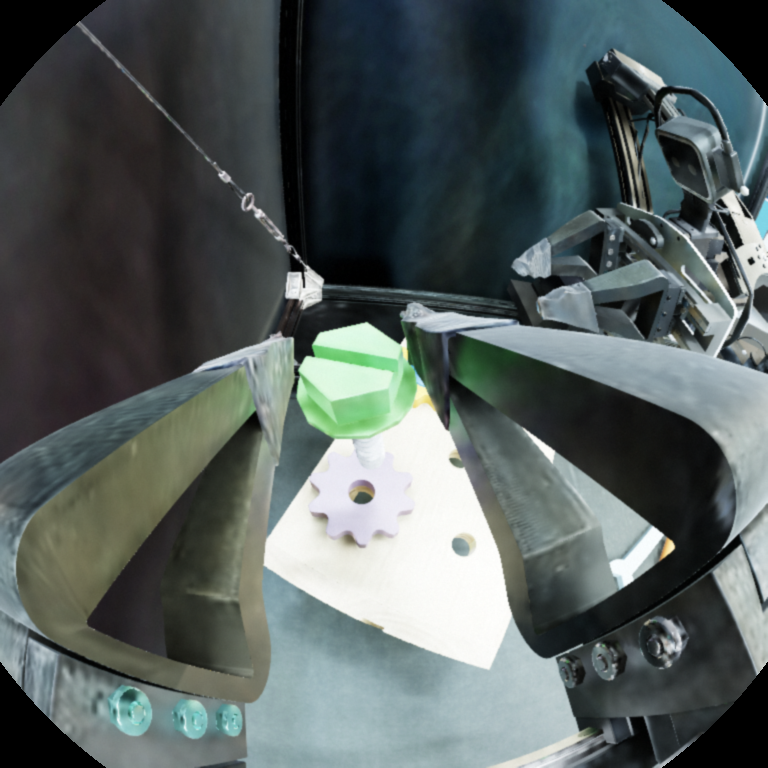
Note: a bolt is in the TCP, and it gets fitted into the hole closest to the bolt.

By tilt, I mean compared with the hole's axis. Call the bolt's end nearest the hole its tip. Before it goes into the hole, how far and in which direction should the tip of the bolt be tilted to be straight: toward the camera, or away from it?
3° toward the camera
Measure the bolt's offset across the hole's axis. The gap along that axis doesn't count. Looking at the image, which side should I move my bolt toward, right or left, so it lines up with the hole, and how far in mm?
Left, 3.8 mm
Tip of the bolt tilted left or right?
Right
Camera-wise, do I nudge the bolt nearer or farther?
nearer
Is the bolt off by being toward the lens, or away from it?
Away from the lens, 1.4 mm.
